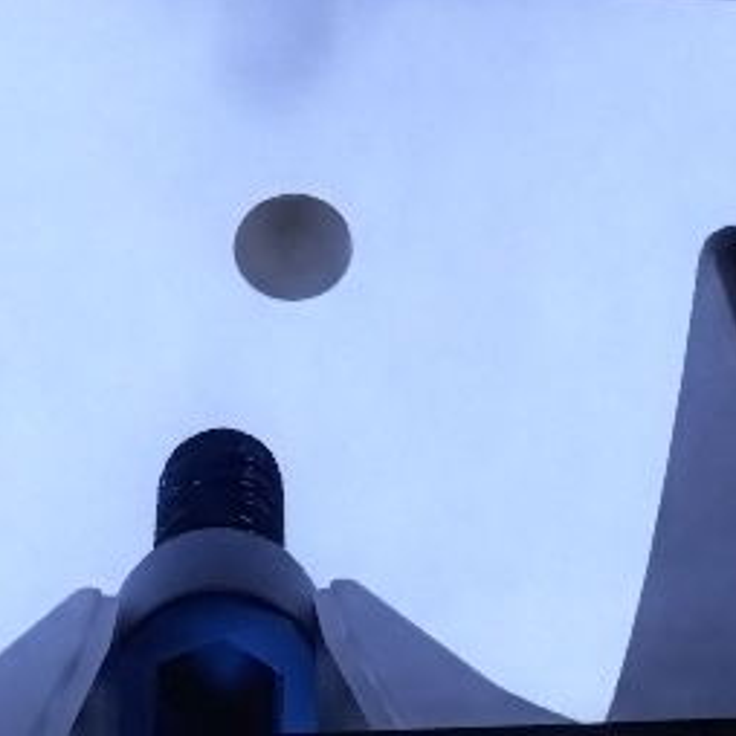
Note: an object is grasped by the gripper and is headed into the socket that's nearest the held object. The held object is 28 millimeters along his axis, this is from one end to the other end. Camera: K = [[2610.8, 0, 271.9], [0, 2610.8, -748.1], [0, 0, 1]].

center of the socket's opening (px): (293, 248)
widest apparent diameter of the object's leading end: 129 px
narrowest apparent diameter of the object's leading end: 124 px
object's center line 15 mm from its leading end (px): (218, 595)
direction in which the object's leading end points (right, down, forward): [-0.01, 0.05, 1.00]
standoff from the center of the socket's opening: 31 mm
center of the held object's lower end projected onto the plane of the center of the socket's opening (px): (223, 210)
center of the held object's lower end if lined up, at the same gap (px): (303, 530)
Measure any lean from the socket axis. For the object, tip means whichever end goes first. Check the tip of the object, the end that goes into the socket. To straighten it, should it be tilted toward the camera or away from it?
Toward the camera
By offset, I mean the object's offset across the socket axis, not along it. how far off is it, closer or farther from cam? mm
closer, 3 mm
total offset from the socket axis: 6 mm
